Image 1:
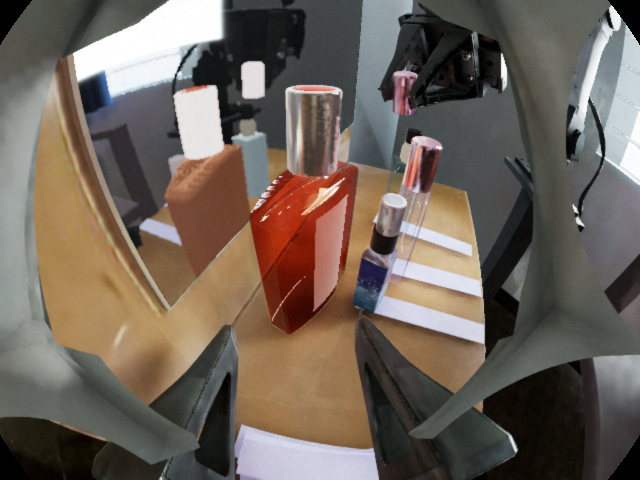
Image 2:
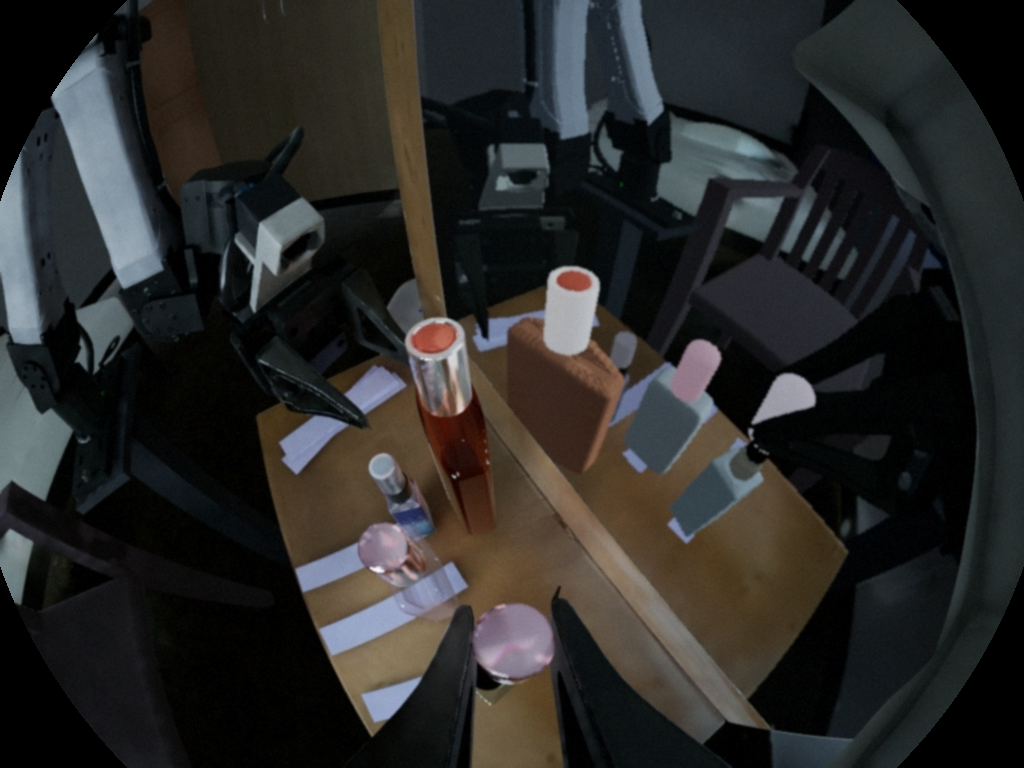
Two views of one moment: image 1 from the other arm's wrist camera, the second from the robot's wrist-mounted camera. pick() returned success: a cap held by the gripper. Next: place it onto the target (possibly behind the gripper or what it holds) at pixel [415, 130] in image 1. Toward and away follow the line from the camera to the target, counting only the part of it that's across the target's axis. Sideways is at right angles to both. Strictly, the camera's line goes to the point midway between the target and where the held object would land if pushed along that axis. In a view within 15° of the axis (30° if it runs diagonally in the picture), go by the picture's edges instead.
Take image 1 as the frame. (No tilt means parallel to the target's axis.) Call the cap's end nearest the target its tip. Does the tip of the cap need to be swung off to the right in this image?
No.

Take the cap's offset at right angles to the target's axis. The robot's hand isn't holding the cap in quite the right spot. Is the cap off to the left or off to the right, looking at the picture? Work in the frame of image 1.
It's off to the left.

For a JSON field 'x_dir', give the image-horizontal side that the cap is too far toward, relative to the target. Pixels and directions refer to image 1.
left

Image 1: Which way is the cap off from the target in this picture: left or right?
left

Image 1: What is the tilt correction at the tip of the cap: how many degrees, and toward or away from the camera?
7° toward the camera

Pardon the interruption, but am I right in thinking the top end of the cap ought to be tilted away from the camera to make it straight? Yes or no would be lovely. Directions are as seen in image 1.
Yes

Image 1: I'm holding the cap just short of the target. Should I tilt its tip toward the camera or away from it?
Toward the camera.
